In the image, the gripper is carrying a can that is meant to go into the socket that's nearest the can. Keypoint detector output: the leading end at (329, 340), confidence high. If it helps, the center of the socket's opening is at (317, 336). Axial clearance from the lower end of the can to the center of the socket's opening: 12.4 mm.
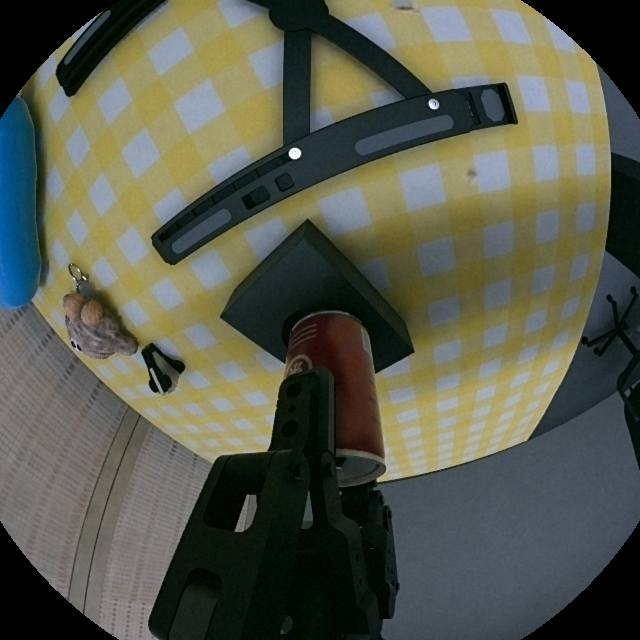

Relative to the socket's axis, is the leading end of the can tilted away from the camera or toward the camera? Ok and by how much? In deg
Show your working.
If it were straight, the can would be seen about 44° from end-on
It's seen about 44° from end-on
Its back end leans 44 - 44 = 0°
Final answer: 0 deg
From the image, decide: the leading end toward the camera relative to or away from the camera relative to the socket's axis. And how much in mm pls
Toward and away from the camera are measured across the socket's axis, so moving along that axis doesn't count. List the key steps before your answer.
Leading end at (329, 340), socket at (317, 336)
Gap along the axis ≈ 12.4 mm
Pushed straight in, it lands at (329, 327)
Its miss has a component of 9.2 px toward the camera
Scale that way ≈ 1.09 px/mm
Offset = 9.2 / 1.09 = 8.4 mm
Final answer: toward, 8.4 mm
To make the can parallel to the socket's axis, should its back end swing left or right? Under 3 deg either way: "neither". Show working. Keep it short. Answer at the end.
Leading end at (329, 340)
20 mm back along its center line: (329, 364)
If it were straight, that would be at (329, 364)
The difference has a component of 0.2 px right
At about 1.72 px/mm, that's 0.2 / 1.72 = 0.1 mm
Its back end leans asin(0.1 / 20) = 0° that way
Final answer: neither
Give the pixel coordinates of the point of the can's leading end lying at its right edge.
(368, 341)
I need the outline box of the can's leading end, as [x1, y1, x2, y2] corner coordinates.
[290, 309, 368, 365]
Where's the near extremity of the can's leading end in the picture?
(331, 309)
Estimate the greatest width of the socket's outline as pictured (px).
74 px
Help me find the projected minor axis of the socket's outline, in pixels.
54 px
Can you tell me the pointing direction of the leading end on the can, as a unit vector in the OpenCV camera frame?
[0.03, -0.64, 0.77]
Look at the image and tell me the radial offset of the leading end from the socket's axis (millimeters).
11.4 mm
